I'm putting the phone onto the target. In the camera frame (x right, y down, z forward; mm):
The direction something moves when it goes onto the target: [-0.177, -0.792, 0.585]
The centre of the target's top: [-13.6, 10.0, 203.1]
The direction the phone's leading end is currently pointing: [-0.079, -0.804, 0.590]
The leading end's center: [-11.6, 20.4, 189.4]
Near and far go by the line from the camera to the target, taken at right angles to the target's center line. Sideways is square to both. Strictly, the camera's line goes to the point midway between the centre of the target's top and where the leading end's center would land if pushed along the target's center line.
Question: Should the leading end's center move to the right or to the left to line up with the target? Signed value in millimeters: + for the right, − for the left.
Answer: 1
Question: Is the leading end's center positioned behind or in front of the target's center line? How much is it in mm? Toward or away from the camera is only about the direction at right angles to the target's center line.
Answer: In front, 5 mm
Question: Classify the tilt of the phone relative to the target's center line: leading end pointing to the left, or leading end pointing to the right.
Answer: Right
